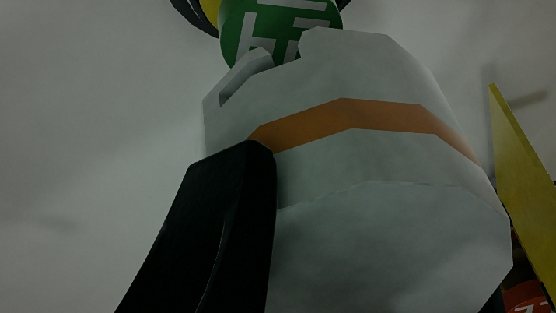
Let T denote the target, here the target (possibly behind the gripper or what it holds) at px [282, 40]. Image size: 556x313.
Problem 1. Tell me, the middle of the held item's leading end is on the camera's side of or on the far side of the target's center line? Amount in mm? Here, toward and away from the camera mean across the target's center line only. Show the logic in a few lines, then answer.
Leading end at (318, 133), target at (282, 40)
Gap along the axis ≈ 22.5 mm
Pushed straight on, it lands at (303, 78)
Its miss has a component of 42.0 px away from the camera
Scale that way ≈ 2.87 px/mm
Offset = 42.0 / 2.87 = 14.6 mm
Final answer: Far side, 14.6 mm
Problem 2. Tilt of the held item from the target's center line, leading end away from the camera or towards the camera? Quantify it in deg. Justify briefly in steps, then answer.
If it were straight, the held item would be seen about 46° from end-on
It's seen about 43° from end-on
Its rear end leans 46 - 43 = 3° towards the camera, so its leading end points away from the camera
Final answer: Away, 3 degrees
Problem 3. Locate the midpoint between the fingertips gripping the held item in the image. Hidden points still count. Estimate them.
(360, 229)
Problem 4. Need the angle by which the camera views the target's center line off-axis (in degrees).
37 degrees
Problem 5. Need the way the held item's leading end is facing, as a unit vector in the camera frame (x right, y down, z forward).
[-0.15, -0.70, 0.70]
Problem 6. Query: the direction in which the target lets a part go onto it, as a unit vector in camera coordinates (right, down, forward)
[-0.16, -0.74, 0.66]
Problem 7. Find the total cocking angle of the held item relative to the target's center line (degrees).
3 degrees
